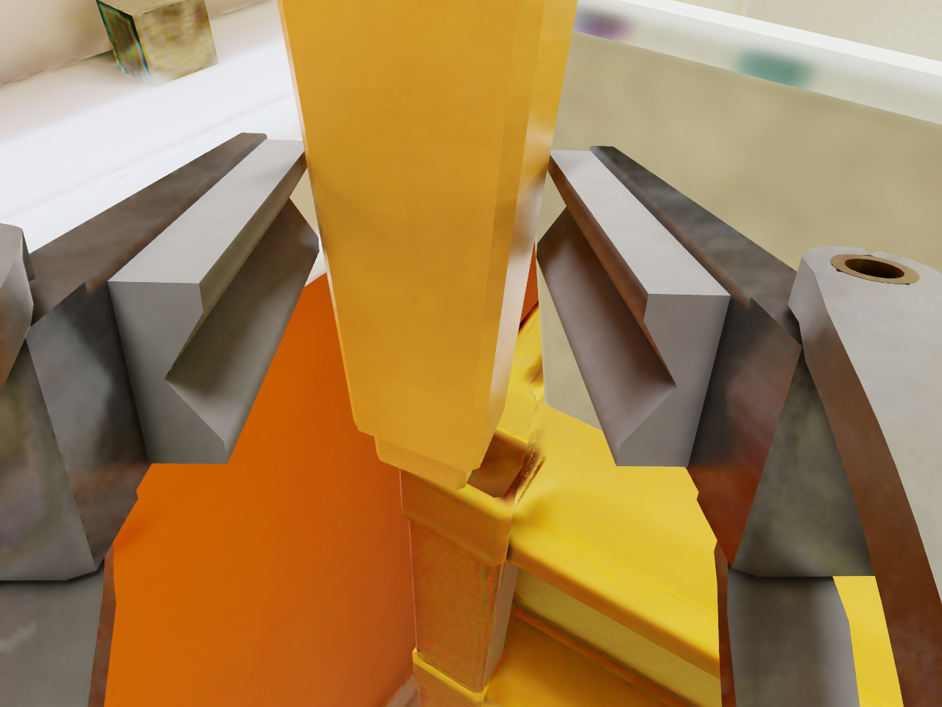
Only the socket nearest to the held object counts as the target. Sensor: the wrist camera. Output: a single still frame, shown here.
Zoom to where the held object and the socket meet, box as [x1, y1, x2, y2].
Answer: [210, 150, 650, 590]
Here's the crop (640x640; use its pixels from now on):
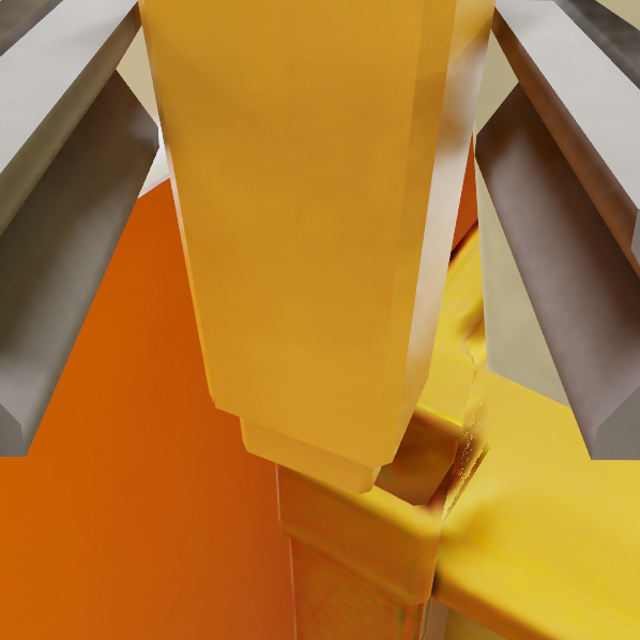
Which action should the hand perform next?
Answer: Tilt the held object's upper end 8.0 deg away from the viewer, pivoting on its lower end. Roll it 9.3 deg clockwise, as seen from its upper end. Move the held object 12.0 mm to the right and 0.6 mm away from the viewer. Then push it straight in.
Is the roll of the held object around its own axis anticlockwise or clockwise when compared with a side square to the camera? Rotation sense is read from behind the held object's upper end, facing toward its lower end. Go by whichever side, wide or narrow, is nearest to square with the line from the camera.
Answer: Clockwise
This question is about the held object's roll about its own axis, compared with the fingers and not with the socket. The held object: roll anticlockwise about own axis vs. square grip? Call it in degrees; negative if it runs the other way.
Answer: -22.8
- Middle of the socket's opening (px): [382, 445]
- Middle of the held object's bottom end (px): [319, 437]
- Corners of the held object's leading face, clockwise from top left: [275, 380], [398, 426], [367, 498], [239, 448]
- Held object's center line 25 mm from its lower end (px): [320, 368]
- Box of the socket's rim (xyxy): [298, 385, 465, 512]
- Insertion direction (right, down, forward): [-0.04, 0.69, 0.72]
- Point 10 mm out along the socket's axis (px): [384, 414]
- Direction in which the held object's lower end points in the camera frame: [-0.05, 0.58, 0.81]
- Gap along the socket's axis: 2.8 mm
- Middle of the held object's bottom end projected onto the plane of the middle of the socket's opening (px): [319, 445]
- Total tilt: 8.0 deg
